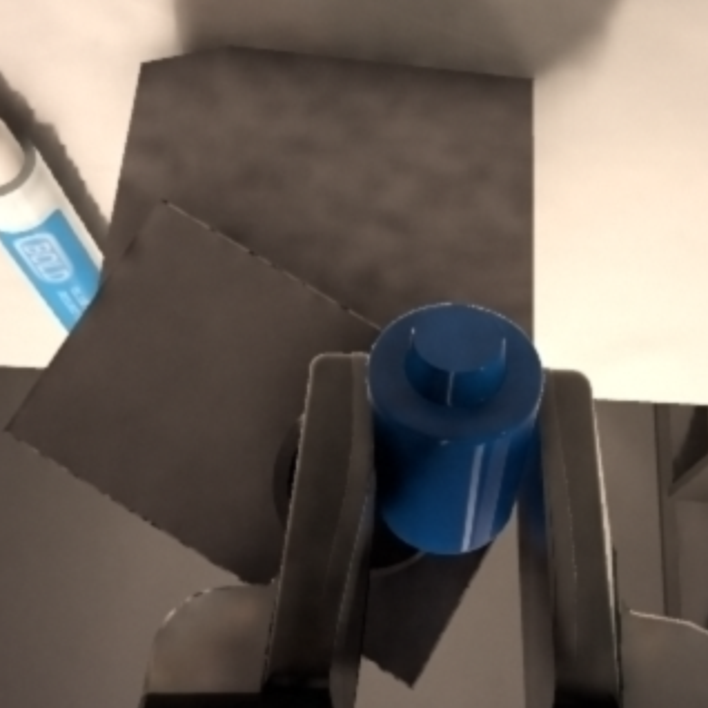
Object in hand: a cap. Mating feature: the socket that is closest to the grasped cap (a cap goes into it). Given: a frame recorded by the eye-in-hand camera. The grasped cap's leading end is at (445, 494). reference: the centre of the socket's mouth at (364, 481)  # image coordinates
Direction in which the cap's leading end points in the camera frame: [-0.04, 0.75, 0.66]
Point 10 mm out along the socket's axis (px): (360, 479)
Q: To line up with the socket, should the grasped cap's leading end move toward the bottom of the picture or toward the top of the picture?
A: Up
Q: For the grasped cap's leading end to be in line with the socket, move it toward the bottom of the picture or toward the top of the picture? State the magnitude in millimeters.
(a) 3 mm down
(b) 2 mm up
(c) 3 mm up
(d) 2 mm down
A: b
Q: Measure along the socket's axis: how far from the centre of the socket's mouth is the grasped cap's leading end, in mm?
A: Hard to tell from nearly end-on: probably 0 to 10 mm. A side view would settle it.
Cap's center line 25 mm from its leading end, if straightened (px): (451, 493)
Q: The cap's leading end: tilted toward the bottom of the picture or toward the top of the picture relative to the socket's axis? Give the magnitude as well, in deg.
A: Down, 33.4°
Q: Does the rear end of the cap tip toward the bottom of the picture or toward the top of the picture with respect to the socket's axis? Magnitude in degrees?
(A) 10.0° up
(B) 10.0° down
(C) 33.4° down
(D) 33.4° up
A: D
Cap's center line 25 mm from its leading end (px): (456, 359)
